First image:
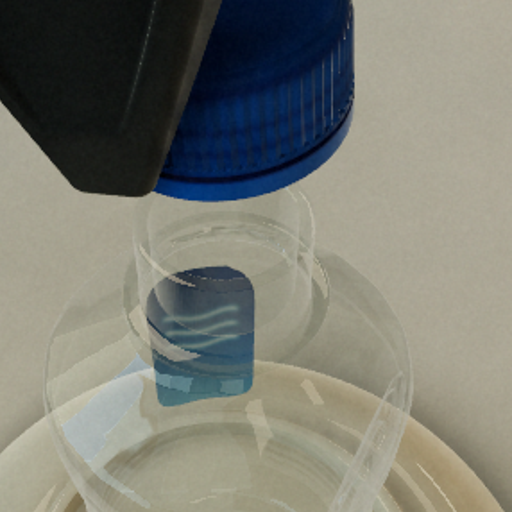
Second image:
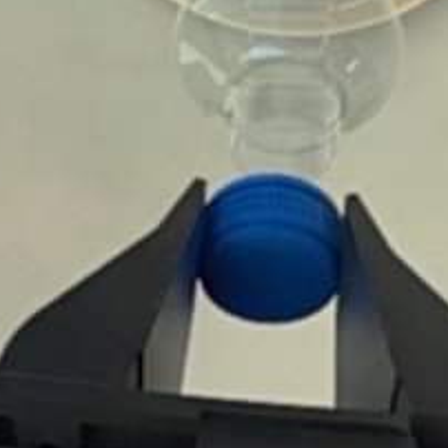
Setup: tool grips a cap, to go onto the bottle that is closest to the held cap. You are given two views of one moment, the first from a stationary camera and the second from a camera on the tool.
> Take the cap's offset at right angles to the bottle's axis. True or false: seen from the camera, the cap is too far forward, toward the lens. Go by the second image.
False
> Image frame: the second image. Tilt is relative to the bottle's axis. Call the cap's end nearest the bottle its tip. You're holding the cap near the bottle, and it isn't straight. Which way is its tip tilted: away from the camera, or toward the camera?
away
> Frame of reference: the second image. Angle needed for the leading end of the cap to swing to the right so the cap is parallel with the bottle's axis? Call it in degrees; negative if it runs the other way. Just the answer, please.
0.0
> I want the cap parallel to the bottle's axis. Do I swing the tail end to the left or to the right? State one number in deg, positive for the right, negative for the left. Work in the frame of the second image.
0.0
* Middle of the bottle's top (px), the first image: (223, 218)
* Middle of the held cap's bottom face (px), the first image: (223, 111)
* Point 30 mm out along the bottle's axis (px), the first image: (219, 52)
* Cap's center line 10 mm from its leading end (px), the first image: (216, 45)
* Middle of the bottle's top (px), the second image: (284, 152)
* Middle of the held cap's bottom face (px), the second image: (271, 227)
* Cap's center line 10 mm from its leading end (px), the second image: (270, 259)
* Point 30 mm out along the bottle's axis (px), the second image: (281, 246)
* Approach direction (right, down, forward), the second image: [0.02, -0.74, 0.67]
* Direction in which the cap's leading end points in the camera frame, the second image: [0.02, -0.69, 0.73]
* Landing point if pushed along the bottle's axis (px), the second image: (274, 156)
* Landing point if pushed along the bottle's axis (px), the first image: (225, 233)
